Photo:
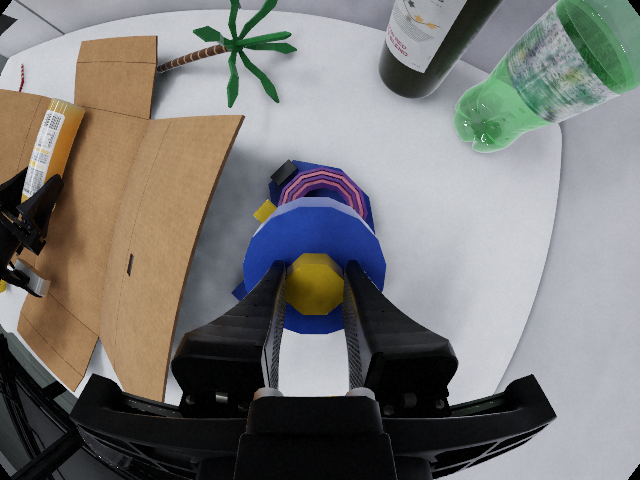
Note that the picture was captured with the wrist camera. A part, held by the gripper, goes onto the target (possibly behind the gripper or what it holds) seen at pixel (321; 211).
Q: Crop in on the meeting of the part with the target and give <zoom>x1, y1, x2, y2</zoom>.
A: <zoom>190, 100, 480, 390</zoom>
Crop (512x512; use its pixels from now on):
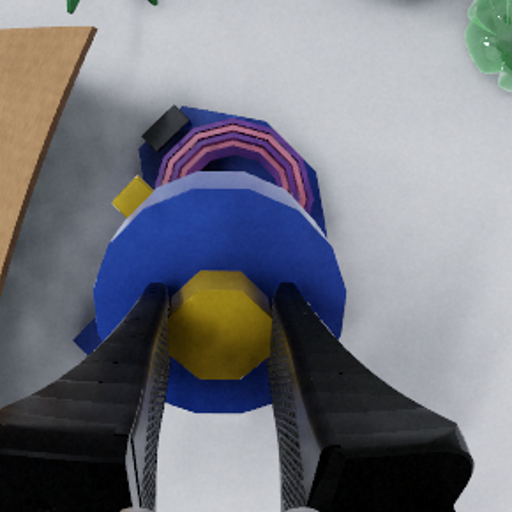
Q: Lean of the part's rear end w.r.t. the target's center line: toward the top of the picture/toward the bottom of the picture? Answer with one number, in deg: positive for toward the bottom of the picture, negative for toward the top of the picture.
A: +17
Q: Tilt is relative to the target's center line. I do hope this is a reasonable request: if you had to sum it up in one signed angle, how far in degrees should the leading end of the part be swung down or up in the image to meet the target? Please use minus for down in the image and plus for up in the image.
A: -17°
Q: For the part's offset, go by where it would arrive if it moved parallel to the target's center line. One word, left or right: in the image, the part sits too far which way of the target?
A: left
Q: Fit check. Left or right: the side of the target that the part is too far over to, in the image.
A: Left
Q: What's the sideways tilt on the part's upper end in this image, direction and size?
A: Right, 3°
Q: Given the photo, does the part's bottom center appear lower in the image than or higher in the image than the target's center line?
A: Lower
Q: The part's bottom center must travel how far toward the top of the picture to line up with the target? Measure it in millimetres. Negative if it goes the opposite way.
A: +28.1
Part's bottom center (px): (219, 278)
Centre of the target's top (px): (232, 197)
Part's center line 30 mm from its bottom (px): (219, 320)
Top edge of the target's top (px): (232, 118)
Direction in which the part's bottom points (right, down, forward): [-0.02, -0.32, 0.95]
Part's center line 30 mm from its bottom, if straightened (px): (213, 289)
